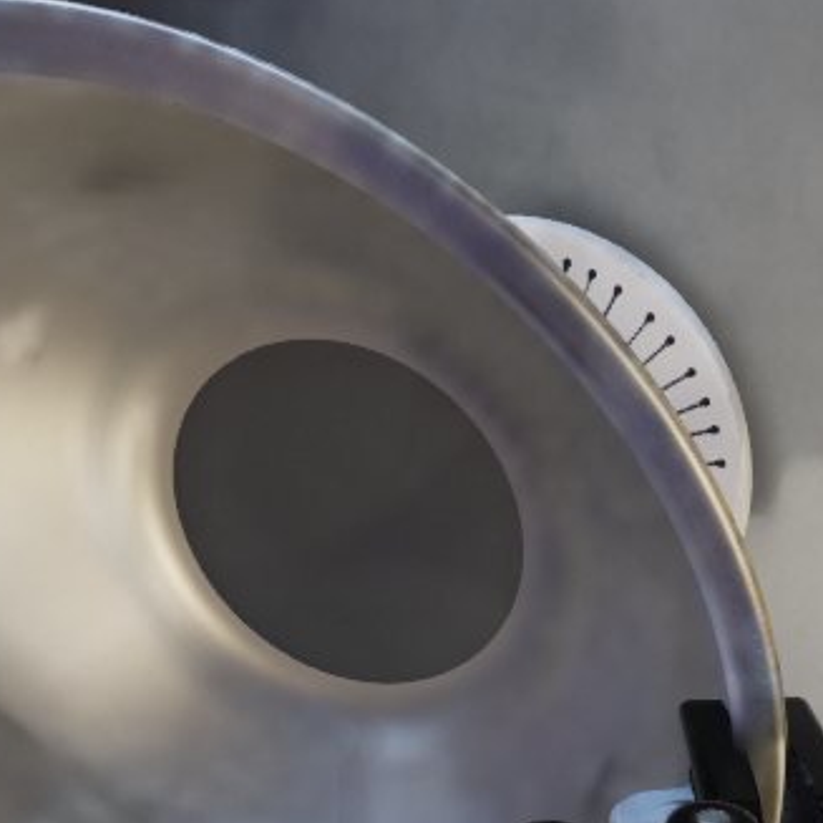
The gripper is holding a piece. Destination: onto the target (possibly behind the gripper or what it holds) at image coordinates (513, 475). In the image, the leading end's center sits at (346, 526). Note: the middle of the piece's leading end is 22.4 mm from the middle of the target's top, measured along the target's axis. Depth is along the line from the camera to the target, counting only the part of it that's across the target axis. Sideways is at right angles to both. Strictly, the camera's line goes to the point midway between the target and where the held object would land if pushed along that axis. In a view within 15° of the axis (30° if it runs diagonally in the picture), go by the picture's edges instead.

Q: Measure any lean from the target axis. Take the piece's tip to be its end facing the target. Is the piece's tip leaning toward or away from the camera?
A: It's leaning away from the camera.

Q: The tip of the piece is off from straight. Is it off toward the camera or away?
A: away

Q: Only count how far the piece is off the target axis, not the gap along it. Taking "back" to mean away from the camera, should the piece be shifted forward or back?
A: forward

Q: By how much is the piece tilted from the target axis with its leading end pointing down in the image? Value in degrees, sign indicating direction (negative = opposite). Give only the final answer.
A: -8.4

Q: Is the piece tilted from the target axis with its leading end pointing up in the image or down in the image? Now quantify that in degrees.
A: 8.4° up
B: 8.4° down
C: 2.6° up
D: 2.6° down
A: A
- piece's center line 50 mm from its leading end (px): (239, 646)
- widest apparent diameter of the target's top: 485 px
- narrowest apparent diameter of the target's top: 414 px
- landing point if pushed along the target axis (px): (397, 493)
